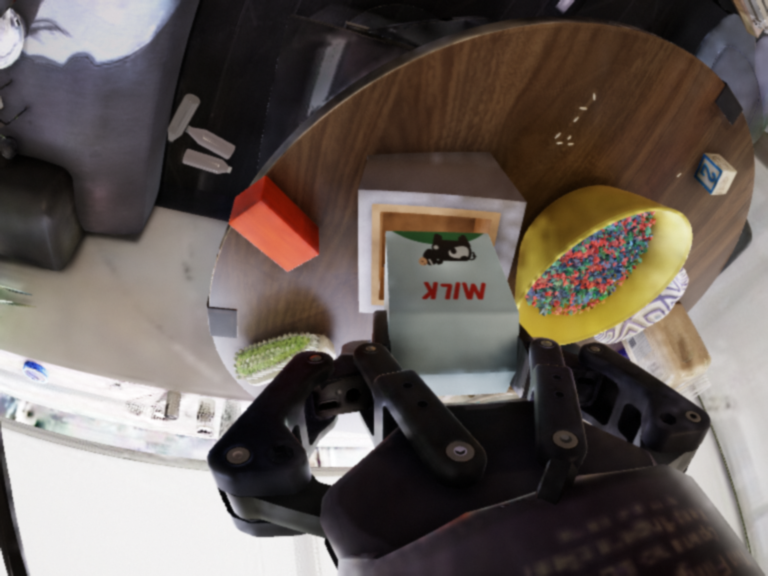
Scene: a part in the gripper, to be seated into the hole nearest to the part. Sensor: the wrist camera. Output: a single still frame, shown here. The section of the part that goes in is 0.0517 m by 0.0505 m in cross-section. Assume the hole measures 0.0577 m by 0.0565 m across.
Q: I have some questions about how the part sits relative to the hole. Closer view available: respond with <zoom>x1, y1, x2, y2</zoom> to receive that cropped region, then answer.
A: <zoom>290, 150, 540, 400</zoom>
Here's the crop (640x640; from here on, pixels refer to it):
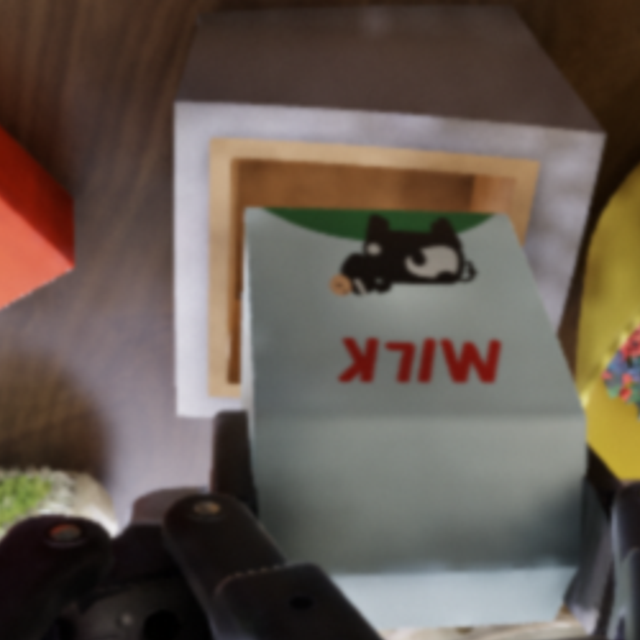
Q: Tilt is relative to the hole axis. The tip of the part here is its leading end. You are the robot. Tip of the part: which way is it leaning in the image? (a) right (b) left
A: b
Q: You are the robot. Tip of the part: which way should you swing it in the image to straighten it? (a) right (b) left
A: a
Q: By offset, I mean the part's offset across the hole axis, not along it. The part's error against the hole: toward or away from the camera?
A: Away
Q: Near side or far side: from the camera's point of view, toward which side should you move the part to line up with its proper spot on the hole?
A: Near side
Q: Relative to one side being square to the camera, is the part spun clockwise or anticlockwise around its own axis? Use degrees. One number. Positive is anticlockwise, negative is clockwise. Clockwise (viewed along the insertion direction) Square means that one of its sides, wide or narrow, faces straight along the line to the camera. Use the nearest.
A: -14
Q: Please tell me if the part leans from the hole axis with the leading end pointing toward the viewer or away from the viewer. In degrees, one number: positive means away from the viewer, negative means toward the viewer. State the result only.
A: -8
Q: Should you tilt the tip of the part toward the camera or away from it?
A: away
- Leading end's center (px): (366, 307)
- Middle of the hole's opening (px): (363, 286)
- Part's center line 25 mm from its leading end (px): (381, 395)
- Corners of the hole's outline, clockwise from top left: (231, 157), (518, 177), (471, 396), (224, 383)
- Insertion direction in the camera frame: [0.05, -0.60, 0.80]
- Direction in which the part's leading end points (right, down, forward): [-0.02, -0.69, 0.72]
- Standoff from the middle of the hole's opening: 6.7 mm
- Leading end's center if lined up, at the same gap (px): (365, 303)
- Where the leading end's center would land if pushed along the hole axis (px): (364, 290)
